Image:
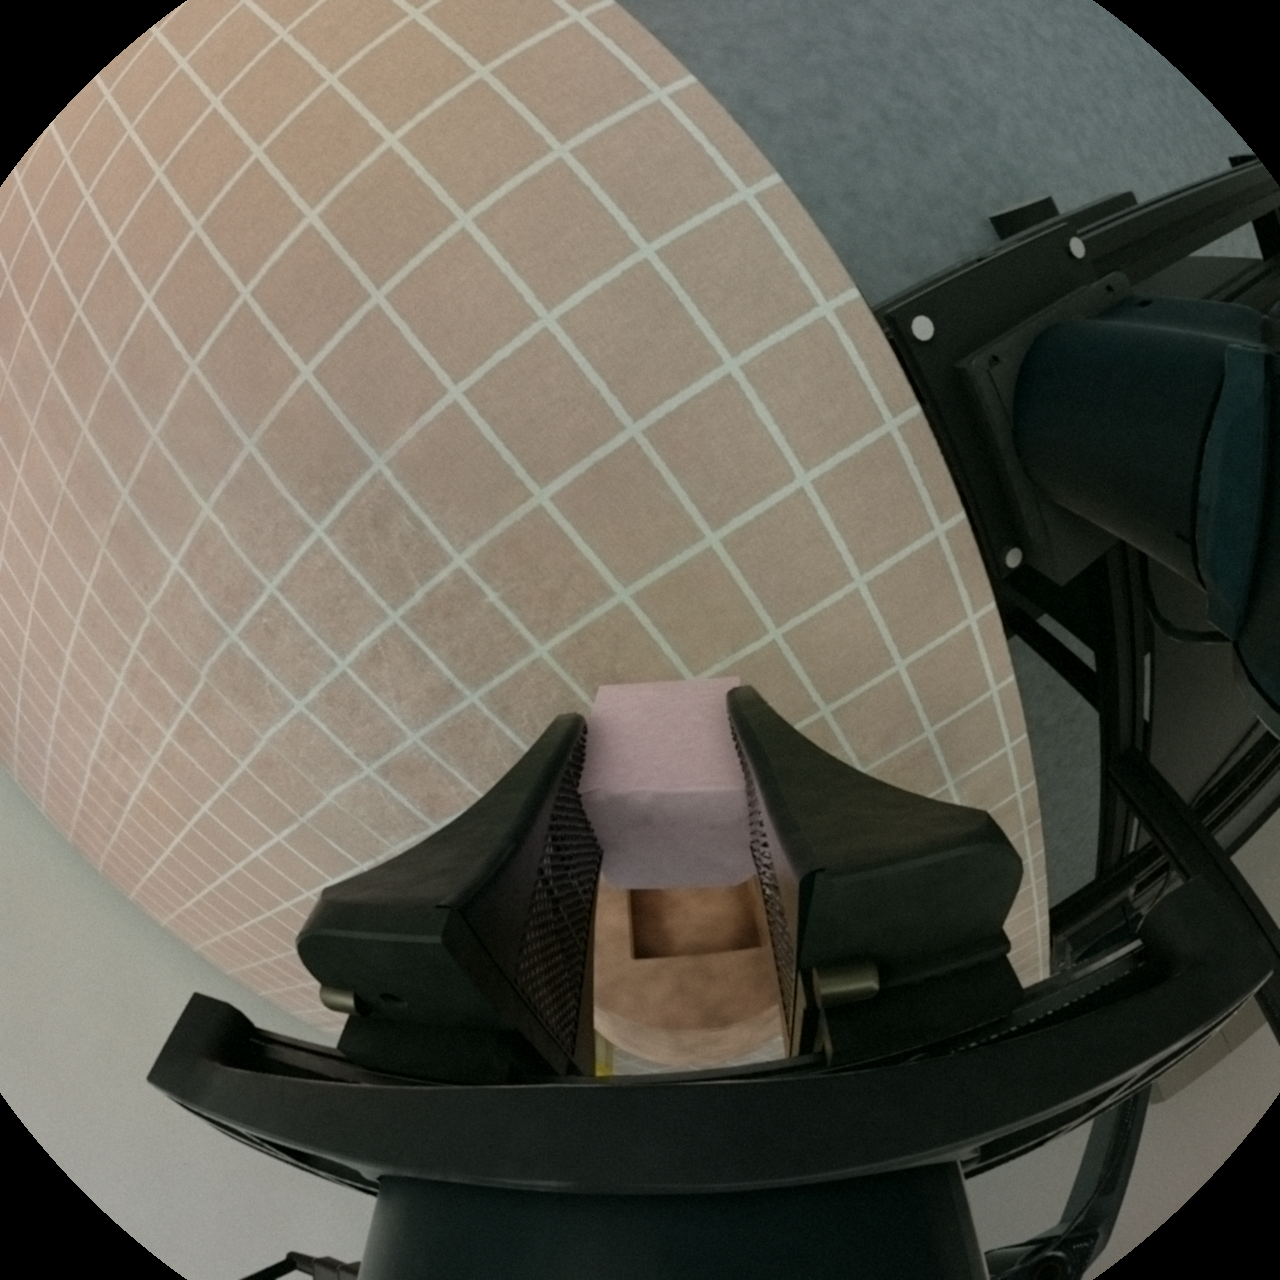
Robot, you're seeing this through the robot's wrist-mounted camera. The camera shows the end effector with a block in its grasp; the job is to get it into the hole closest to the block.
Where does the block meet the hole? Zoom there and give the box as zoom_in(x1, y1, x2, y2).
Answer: zoom_in(480, 680, 880, 1080)
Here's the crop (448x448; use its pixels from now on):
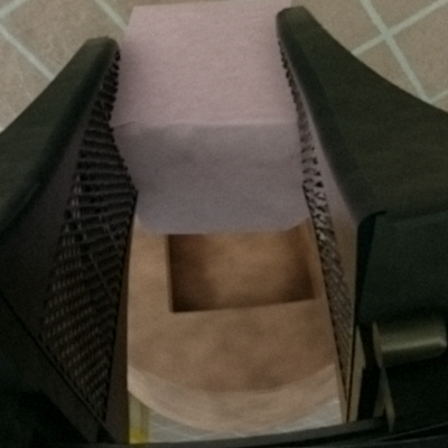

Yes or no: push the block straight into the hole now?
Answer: No. Swing the block's tail end 5.8° to the right, pivoting on its leading end. Twist it 9.4° anticlockwise, as seen from its tail end. Then push it straight in.

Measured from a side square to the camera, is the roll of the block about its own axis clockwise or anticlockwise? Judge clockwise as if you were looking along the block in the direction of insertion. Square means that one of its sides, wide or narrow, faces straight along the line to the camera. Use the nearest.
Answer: clockwise

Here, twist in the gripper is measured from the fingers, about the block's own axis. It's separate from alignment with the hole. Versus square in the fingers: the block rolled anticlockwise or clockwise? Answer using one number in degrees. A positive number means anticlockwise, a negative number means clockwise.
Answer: -8.2
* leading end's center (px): (230, 168)
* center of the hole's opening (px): (236, 243)
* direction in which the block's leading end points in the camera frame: [0.20, 0.87, 0.45]
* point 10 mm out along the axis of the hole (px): (235, 220)
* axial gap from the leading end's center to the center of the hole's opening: 29.4 mm
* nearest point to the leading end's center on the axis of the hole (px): (231, 168)
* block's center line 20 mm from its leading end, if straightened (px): (226, 101)
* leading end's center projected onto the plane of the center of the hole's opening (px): (235, 243)
